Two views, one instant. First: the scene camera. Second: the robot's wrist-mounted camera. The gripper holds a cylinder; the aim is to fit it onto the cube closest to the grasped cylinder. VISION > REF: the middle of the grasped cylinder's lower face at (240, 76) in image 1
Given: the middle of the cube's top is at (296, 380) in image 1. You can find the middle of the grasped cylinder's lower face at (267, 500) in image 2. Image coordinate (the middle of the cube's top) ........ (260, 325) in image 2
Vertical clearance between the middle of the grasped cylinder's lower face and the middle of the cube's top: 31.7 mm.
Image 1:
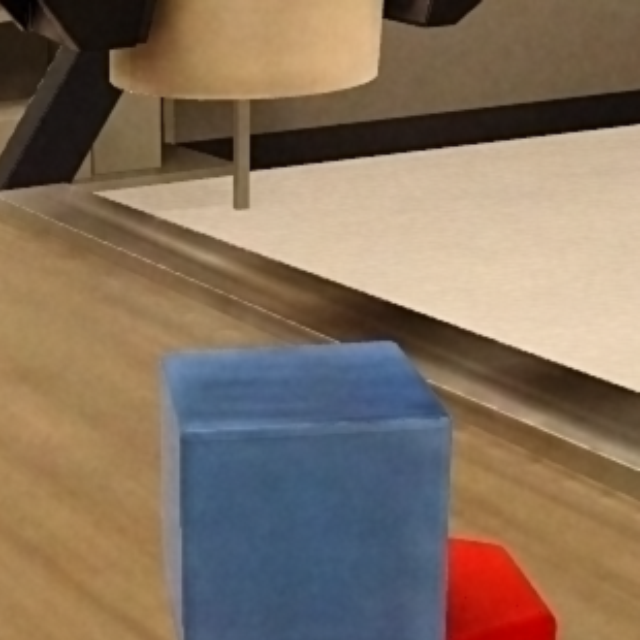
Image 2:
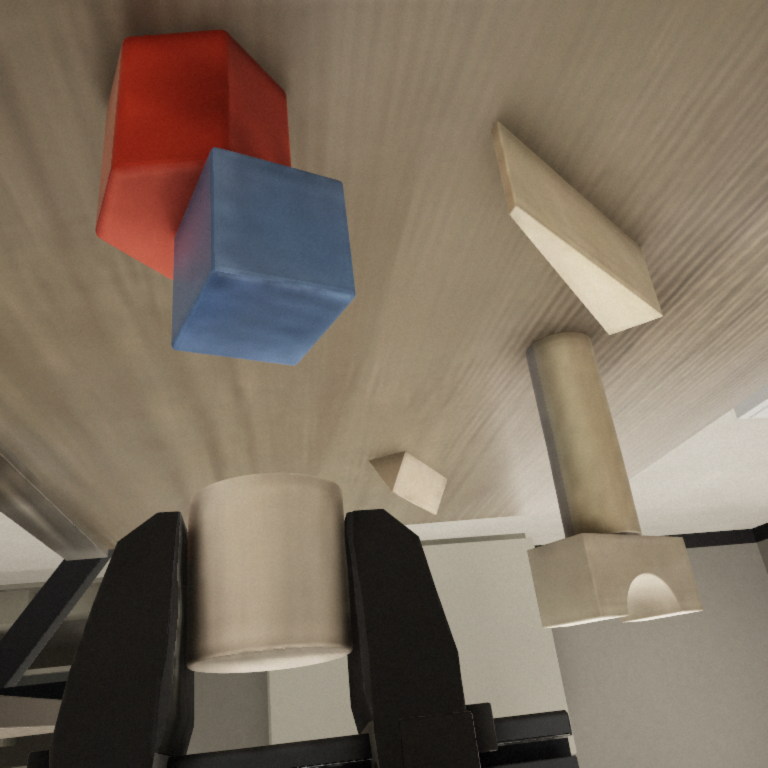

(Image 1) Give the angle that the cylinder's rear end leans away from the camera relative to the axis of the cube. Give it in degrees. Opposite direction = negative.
-2.3
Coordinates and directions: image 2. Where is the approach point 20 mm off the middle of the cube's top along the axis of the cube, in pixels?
(264, 418)
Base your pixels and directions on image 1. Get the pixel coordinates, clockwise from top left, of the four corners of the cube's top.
(155, 349), (398, 337), (462, 416), (179, 428)
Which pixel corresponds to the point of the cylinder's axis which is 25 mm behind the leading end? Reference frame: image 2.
(271, 634)
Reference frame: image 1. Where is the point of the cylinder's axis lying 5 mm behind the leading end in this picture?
(241, 30)
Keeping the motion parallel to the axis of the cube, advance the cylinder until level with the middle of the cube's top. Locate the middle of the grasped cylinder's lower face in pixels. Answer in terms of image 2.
(262, 356)
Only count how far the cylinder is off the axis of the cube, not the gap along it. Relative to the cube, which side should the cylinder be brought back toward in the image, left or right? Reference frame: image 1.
Right
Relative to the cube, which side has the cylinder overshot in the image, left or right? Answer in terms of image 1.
Left
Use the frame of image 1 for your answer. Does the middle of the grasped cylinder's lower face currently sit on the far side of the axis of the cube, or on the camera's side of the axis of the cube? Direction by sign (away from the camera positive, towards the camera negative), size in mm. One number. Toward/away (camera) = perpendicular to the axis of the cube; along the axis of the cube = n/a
11.4
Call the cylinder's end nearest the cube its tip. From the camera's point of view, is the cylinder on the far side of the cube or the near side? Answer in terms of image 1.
The far side
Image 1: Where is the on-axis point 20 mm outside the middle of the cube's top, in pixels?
(299, 199)
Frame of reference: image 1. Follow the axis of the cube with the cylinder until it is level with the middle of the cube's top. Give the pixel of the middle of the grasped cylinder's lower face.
(239, 352)
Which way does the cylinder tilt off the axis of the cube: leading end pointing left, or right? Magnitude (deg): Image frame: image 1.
left, 1.6°
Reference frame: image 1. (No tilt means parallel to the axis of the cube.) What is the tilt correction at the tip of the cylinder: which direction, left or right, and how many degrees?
Right, 1.6°
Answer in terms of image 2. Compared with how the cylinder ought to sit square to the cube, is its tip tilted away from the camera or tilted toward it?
Away from the camera
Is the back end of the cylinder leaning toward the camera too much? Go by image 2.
Yes
